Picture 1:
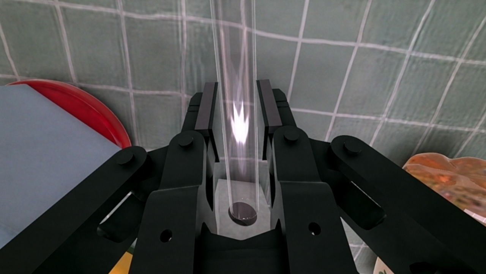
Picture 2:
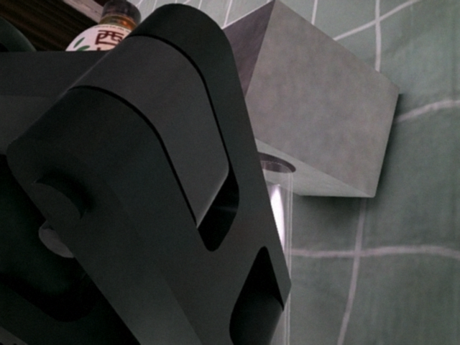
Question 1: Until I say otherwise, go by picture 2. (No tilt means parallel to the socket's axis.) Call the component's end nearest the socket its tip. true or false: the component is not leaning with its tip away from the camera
false
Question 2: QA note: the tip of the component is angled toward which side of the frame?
Left
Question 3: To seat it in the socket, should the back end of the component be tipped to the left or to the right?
left
